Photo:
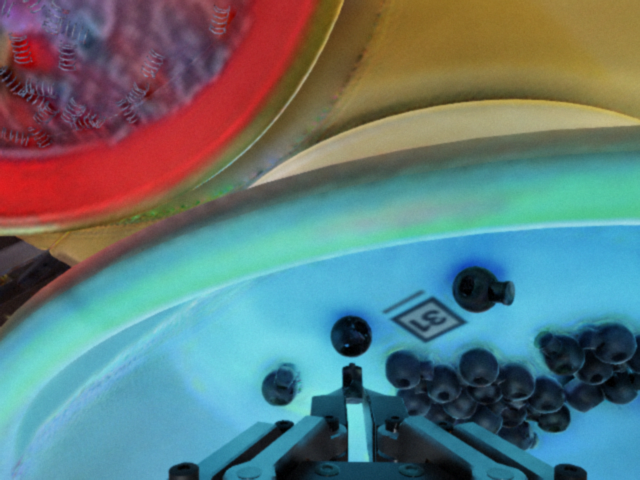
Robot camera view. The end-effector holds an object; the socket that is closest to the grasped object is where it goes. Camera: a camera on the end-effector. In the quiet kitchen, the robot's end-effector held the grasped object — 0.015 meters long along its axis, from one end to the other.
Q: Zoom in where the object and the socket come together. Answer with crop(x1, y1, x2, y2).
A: crop(290, 320, 400, 430)
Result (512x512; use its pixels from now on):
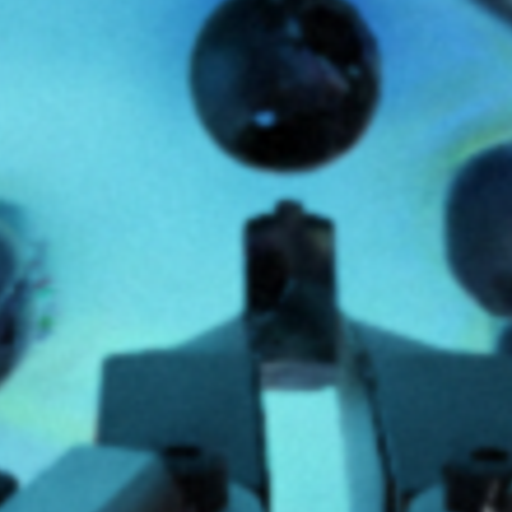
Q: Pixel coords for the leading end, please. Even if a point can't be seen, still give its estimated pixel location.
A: (288,204)
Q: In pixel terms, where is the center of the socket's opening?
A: (285,140)
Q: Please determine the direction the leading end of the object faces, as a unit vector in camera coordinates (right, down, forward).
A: [0.00, -0.84, 0.54]
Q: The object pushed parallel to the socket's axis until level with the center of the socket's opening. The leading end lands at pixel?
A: (287,130)
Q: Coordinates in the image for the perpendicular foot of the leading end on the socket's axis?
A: (286,213)
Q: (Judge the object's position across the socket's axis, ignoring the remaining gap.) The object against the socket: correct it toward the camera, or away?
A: away
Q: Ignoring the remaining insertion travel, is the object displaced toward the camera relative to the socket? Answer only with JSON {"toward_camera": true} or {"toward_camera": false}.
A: {"toward_camera": true}
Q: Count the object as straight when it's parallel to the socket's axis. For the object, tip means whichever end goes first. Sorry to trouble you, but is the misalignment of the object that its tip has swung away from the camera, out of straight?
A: No
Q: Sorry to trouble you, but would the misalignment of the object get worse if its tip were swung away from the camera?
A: No
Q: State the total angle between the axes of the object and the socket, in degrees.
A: 12°
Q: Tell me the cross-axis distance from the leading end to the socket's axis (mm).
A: 1.6 mm
